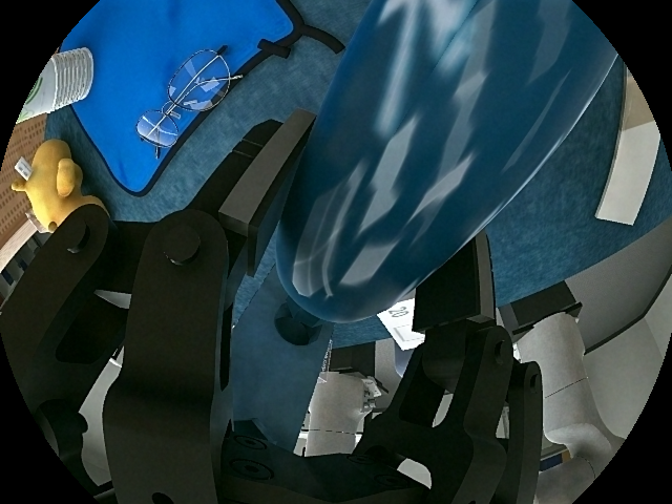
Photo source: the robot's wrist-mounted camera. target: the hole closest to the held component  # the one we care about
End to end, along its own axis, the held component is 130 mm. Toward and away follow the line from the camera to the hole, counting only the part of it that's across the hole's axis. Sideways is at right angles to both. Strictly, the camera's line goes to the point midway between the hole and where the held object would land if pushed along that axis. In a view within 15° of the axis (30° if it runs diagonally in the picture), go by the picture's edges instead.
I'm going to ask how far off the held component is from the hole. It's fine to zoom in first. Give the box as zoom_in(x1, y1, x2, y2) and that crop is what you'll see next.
zoom_in(170, 100, 480, 410)
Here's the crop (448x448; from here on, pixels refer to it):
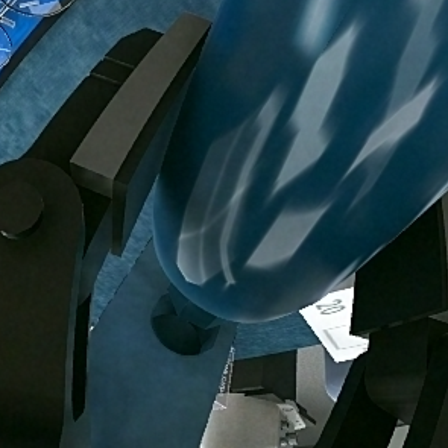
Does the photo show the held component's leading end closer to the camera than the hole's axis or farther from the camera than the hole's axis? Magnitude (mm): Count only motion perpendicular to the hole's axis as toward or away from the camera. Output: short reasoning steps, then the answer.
Leading end at (203, 294), hole at (186, 321)
Gap along the axis ≈ 12.2 mm
Pushed straight in, it lands at (190, 313)
Its miss has a component of 9.1 px farther from the camera
Scale that way ≈ 2.62 px/mm
Offset = 9.1 / 2.62 = 3.5 mm
Final answer: farther, 3.5 mm
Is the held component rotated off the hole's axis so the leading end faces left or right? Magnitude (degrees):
0 deg
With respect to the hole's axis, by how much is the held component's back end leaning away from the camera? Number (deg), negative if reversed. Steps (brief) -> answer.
Leading end at (203, 294)
50 mm back along its center line: (284, 179)
If it were straight, that would be at (296, 165)
The difference has a component of 16.0 px closer to the camera
At about 2.38 px/mm, that's 16.0 / 2.38 = 6.7 mm
Its back end leans asin(6.7 / 50) = 8° that way, so its leading end points farther from the camera
Final answer: -8
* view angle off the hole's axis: 32 deg
